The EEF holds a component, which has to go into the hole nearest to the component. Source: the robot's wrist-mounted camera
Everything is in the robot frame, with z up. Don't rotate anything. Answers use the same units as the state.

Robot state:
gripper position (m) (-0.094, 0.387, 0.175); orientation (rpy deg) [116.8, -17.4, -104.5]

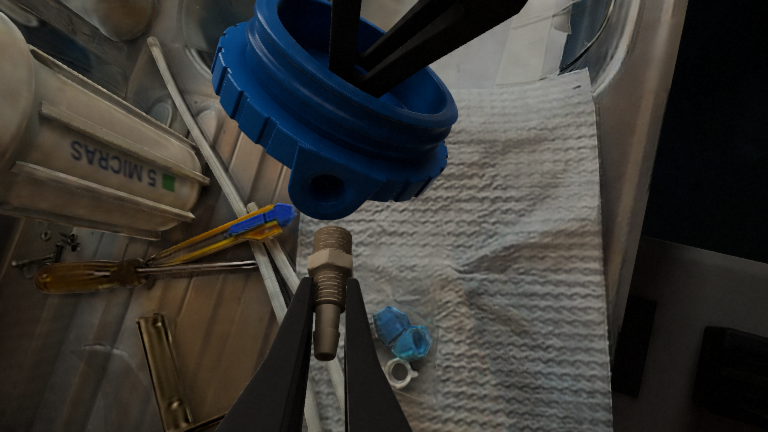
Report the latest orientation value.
[116.8, -17.4, -104.5]
